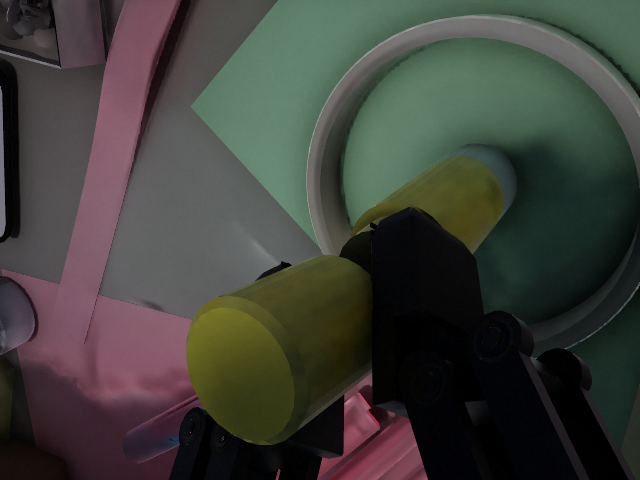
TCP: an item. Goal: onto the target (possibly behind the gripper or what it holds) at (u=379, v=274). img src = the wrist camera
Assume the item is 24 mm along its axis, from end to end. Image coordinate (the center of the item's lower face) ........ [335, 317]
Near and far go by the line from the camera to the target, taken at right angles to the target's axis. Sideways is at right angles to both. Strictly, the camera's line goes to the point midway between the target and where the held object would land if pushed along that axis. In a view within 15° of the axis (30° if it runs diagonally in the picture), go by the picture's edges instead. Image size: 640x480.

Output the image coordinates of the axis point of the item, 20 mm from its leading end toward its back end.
[256, 363]
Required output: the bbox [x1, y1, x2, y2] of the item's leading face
[283, 255, 392, 378]
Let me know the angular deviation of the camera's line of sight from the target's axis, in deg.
32 degrees
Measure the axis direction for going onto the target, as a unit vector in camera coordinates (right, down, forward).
[0.46, -0.32, 0.83]
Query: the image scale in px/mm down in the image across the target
5.8
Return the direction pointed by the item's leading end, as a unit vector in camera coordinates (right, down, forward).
[0.55, -0.22, 0.81]
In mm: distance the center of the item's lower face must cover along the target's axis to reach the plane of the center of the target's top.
13.3 mm
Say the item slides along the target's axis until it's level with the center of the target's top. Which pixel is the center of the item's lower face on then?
[368, 286]
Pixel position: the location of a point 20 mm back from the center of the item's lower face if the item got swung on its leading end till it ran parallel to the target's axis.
[270, 379]
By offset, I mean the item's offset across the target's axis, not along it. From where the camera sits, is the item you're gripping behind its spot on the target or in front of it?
Behind
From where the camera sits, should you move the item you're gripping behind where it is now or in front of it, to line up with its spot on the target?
In front
